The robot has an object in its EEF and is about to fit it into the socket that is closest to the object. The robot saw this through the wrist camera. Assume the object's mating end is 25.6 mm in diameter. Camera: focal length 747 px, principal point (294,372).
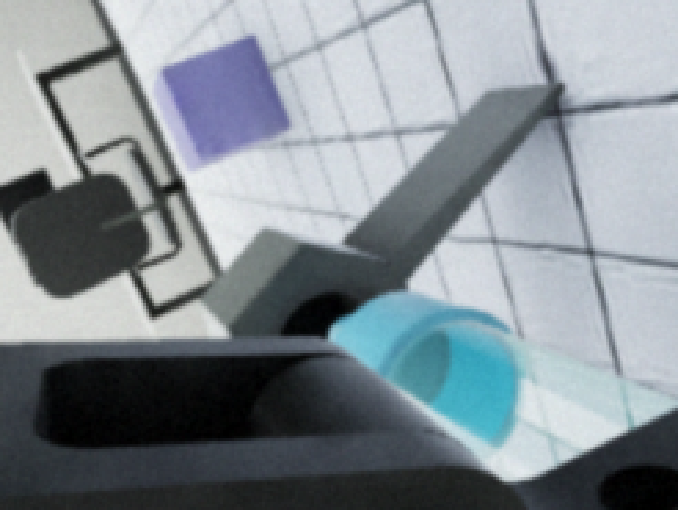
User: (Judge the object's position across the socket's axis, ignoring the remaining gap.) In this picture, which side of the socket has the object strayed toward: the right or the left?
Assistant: It has strayed toward the right.

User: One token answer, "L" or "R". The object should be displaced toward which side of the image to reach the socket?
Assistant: L

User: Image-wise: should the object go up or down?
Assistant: Down

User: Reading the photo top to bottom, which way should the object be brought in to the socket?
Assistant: Toward the bottom

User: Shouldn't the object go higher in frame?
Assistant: No
